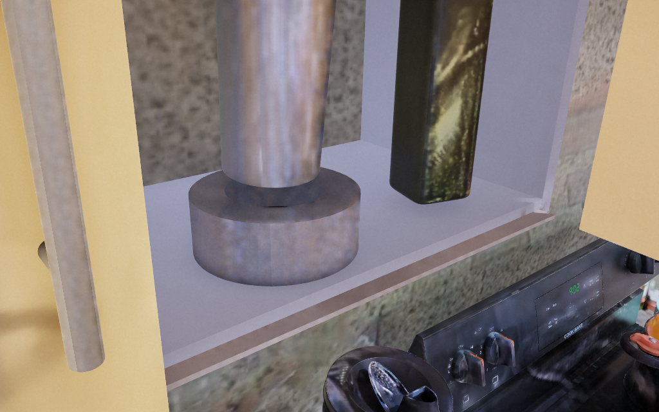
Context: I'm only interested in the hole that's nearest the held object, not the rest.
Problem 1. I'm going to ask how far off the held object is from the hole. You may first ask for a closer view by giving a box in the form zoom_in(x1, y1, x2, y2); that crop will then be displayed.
zoom_in(60, 0, 410, 350)
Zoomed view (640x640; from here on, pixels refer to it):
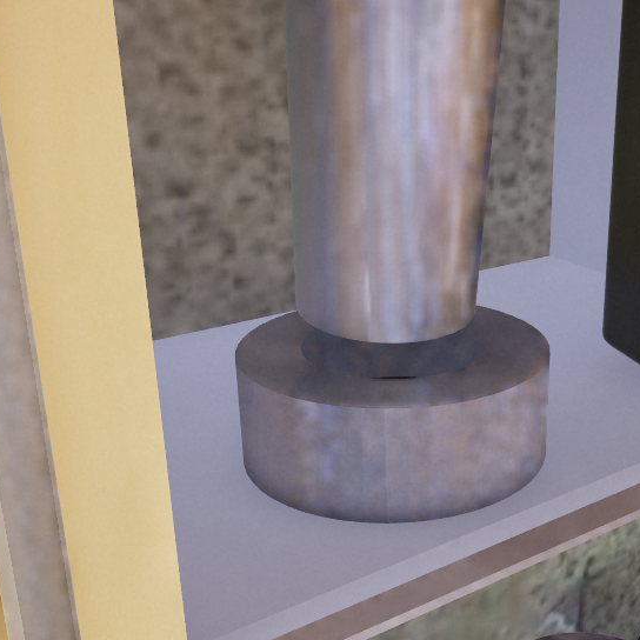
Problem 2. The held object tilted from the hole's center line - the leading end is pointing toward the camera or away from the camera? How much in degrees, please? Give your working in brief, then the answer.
If it were straight, the held object would be seen about 72° from end-on
It's seen about 67° from end-on
Its top leans 72 - 67 = 5° toward the camera, so its leading end points away from the camera
Answer: away, 5°
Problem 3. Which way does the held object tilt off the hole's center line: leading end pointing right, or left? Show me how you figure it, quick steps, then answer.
Leading end at [386, 307]
50 mm back along its center line: [390, 183]
If it were straight, that would be at [383, 181]
The difference has a component of 6.3 px right
At about 2.67 px/mm, that's 6.3 / 2.67 = 2.4 mm
Its top leans asin(2.4 / 50) = 3° that way, so its leading end points left
Answer: left
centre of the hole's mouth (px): [394, 344]
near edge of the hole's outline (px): [395, 379]
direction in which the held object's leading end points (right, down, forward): [-0.07, 0.89, 0.44]
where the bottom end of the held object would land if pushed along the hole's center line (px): [387, 342]
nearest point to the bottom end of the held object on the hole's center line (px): [394, 308]
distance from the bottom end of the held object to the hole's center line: 3.7 mm
